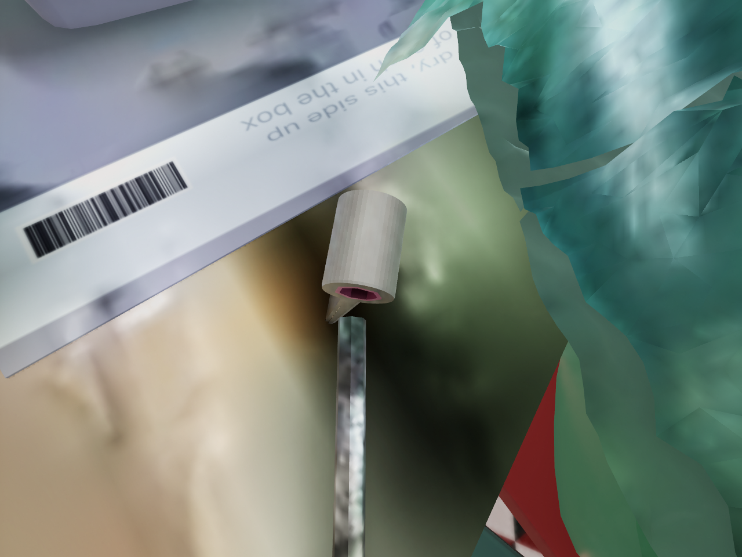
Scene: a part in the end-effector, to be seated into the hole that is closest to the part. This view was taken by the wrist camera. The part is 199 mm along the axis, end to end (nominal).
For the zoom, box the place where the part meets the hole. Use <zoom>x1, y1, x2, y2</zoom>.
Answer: <zoom>200, 210, 460, 470</zoom>
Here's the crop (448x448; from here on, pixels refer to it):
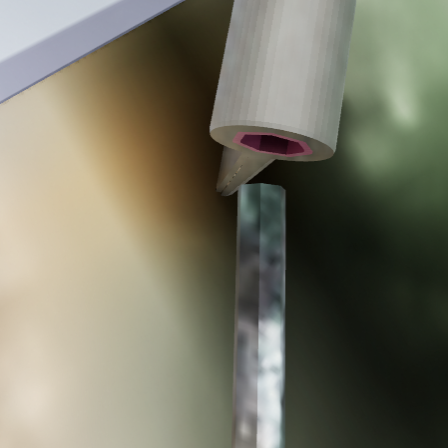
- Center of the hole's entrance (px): x=271, y=144
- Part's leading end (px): x=261, y=187
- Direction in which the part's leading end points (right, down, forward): [0.01, -0.96, 0.27]
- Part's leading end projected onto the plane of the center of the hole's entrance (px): x=267, y=151
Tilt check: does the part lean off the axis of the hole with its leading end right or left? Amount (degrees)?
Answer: Left, 8°
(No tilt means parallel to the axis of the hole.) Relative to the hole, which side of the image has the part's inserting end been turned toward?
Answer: Left
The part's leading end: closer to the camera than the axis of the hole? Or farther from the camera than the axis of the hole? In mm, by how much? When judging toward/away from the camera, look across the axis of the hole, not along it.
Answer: Farther, 4.3 mm
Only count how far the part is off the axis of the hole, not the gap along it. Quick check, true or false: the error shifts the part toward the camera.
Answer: False
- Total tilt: 8°
